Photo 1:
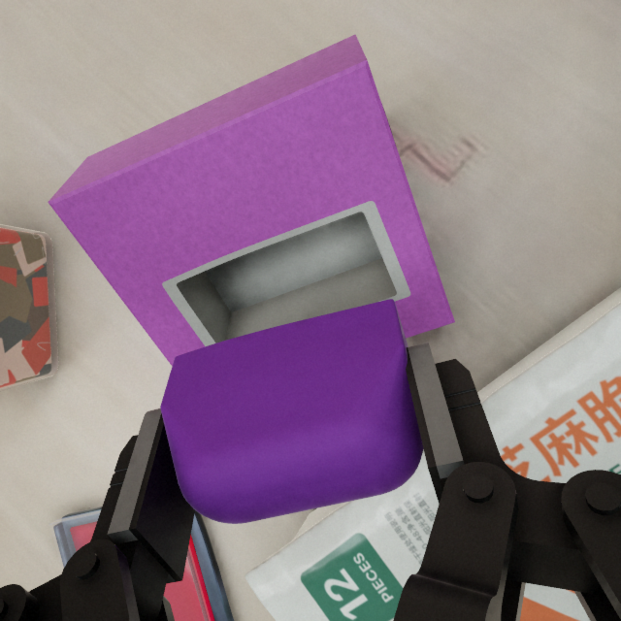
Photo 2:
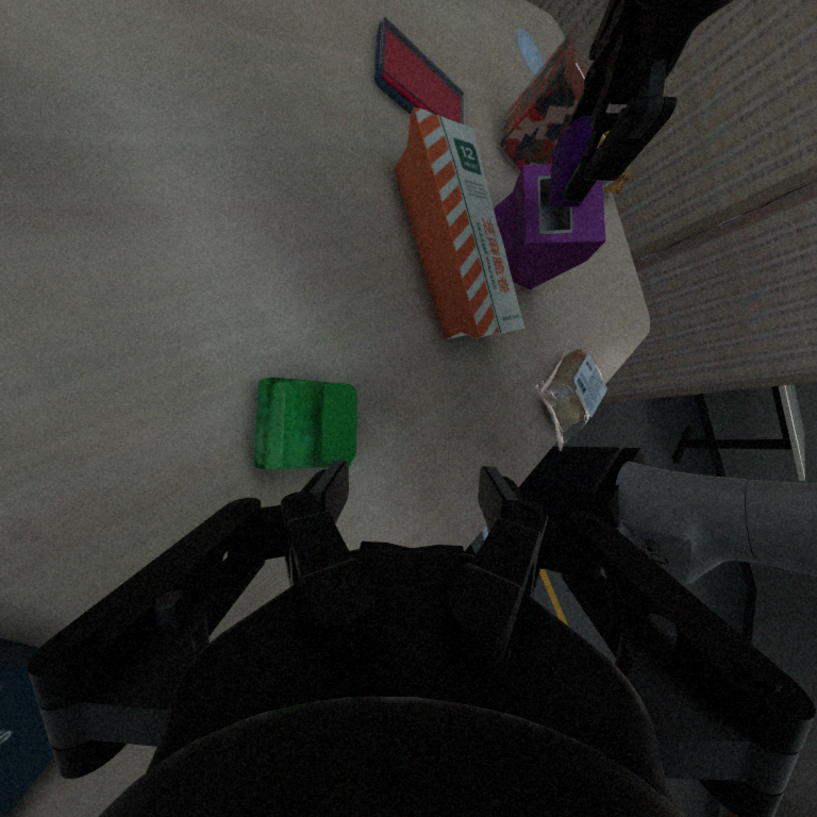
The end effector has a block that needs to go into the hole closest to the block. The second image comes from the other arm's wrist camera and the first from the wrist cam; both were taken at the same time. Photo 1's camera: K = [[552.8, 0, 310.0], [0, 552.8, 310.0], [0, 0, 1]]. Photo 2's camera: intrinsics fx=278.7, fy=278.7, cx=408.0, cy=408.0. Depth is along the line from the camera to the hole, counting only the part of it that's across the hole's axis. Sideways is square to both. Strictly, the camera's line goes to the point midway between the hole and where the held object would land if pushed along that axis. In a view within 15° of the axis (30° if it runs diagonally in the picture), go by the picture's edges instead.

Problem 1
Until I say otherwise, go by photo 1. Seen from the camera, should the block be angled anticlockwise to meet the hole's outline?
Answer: Yes

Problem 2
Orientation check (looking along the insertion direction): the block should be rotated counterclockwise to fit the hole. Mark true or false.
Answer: True

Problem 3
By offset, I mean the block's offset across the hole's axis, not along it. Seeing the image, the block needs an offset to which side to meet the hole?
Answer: The left

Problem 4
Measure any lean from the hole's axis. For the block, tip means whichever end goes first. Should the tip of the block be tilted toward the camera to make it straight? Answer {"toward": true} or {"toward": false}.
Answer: {"toward": false}

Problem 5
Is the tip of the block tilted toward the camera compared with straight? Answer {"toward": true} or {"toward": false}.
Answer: {"toward": true}

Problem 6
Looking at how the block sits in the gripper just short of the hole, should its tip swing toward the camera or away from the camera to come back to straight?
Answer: Its tip should swing 2° away from the camera.

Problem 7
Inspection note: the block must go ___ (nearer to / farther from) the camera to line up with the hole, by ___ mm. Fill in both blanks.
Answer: Nearer to, 4 mm
